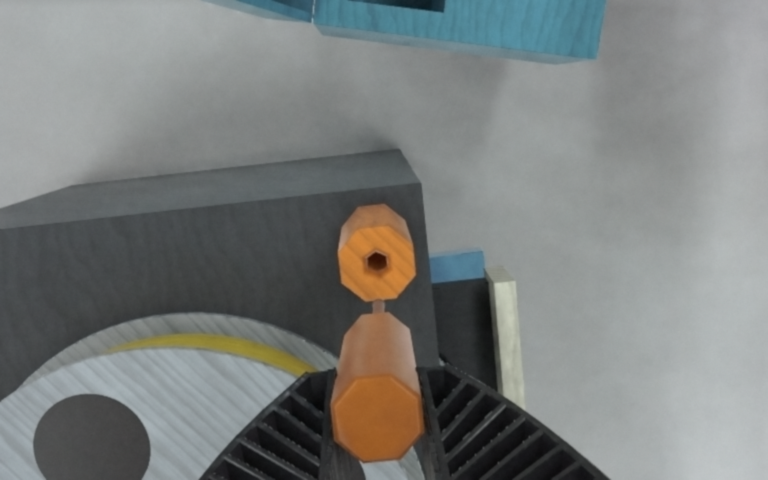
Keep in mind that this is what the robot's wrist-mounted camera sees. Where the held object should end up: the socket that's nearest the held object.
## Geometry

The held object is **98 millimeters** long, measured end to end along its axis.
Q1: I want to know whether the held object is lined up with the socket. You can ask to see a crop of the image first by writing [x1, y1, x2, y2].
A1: [310, 230, 450, 370]
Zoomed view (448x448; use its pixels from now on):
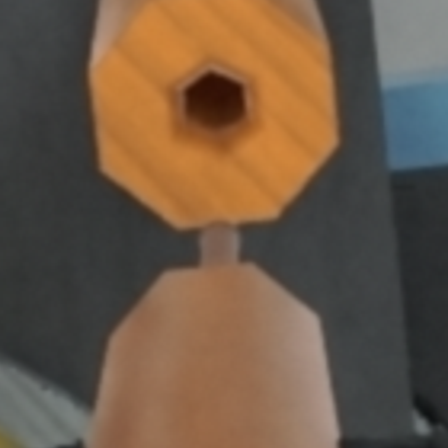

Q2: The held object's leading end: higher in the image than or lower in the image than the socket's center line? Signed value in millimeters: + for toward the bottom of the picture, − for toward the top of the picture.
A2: 8

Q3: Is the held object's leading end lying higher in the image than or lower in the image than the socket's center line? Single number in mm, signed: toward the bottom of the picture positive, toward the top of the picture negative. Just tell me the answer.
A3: 8

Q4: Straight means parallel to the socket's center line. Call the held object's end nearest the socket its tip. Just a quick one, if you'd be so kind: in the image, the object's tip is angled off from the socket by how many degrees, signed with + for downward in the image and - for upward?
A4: +5°

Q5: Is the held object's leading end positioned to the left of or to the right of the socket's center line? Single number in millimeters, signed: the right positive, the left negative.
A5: 0
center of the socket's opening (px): [214, 108]
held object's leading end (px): [219, 236]
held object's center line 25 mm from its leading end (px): [219, 296]
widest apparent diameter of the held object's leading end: 41 px
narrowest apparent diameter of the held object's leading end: 40 px
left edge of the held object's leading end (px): [199, 236]
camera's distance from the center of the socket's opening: 23.1 cm
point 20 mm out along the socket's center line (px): [218, 159]
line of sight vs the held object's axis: 10°
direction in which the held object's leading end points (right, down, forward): [0.00, -0.10, 0.99]
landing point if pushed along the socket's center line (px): [216, 194]
